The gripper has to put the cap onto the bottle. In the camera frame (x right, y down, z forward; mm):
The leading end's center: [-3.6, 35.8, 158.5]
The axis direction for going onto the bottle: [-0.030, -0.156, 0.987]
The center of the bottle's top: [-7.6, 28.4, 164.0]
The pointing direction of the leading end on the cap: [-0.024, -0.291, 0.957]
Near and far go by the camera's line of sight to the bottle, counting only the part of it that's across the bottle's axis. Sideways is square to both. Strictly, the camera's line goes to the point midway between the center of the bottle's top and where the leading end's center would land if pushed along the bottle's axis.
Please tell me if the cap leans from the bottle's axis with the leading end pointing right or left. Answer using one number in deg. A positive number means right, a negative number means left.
0
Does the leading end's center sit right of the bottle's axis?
yes
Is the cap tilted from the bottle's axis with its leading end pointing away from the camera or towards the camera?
towards
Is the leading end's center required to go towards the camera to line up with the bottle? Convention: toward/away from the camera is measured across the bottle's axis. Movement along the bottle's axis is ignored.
yes
